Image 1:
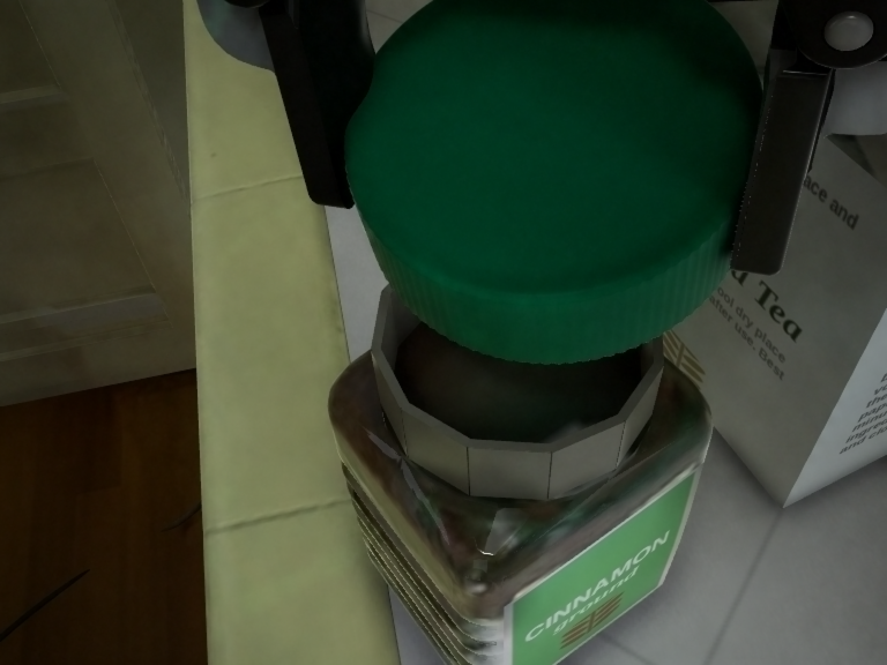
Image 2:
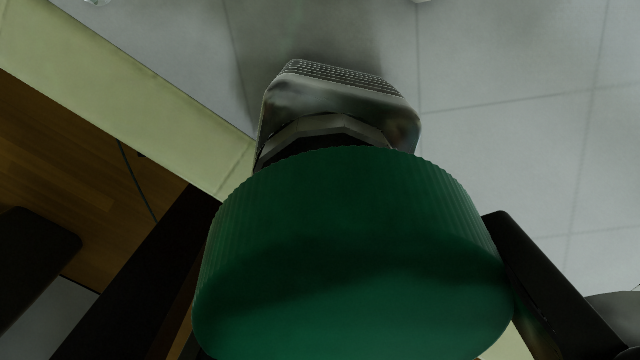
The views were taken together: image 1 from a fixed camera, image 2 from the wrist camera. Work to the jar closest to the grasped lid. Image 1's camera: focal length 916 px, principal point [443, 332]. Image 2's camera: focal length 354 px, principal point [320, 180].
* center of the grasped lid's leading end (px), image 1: [553, 189]
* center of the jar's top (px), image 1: [516, 327]
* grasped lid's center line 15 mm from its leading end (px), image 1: [547, 137]
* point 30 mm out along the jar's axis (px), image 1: [519, 223]
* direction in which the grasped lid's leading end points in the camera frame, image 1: [0.17, 0.42, 0.89]
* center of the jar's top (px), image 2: [329, 209]
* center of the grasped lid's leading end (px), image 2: [343, 255]
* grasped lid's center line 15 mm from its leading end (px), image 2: [350, 308]
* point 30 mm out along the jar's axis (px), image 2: [332, 262]
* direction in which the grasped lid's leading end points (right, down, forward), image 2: [-0.05, -0.62, 0.78]
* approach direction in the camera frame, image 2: [0.00, -0.41, 0.91]
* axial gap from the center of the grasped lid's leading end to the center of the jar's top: 35.0 mm
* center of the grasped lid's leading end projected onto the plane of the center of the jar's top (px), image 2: [336, 193]
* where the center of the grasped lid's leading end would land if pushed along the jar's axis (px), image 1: [545, 314]
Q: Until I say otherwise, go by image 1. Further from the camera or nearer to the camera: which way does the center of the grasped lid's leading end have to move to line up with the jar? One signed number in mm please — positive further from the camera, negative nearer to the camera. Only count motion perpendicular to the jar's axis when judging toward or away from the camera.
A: -3.5
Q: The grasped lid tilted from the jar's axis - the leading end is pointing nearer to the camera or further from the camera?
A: further
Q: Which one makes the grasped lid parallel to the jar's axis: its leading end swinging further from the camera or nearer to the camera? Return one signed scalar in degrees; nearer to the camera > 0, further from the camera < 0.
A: 13
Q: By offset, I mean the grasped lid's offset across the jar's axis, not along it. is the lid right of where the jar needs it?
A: yes
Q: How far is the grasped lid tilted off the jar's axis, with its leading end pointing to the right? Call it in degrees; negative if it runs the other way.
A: 6
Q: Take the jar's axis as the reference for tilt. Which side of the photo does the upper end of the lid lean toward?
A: The left.
